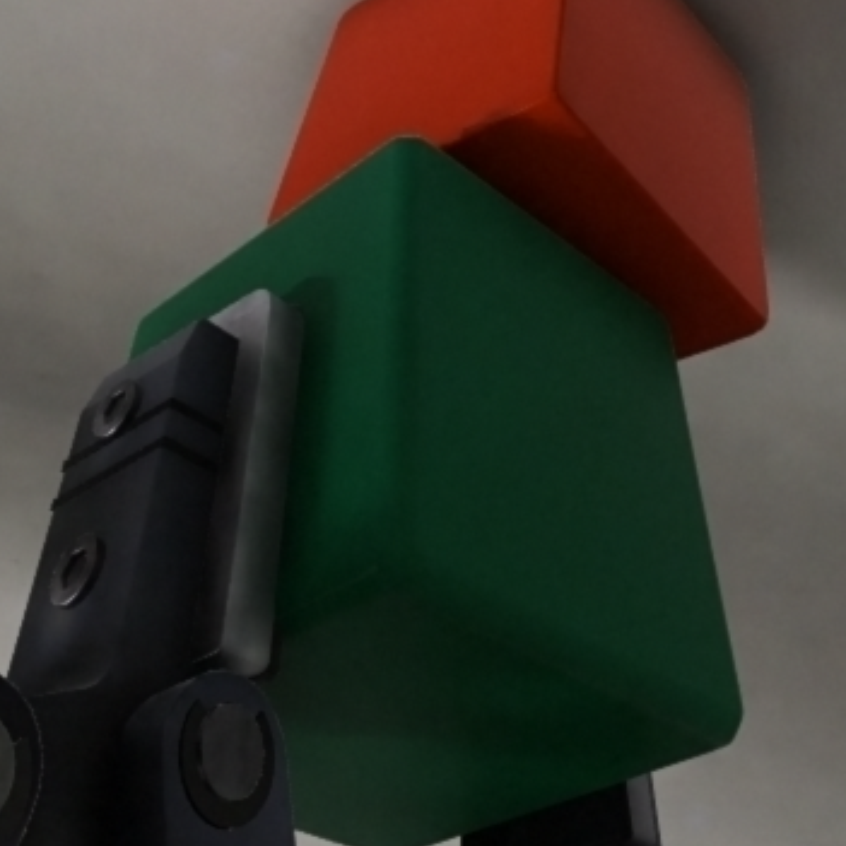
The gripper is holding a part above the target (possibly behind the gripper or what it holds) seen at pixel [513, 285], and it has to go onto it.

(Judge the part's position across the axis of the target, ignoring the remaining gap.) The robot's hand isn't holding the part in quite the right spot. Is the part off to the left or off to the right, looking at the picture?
It's off to the left.
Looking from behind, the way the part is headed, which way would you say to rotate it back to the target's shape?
Clockwise.
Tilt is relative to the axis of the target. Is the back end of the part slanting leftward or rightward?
It slants rightward.
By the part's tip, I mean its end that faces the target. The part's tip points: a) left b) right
a
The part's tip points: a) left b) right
a
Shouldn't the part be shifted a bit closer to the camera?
Yes
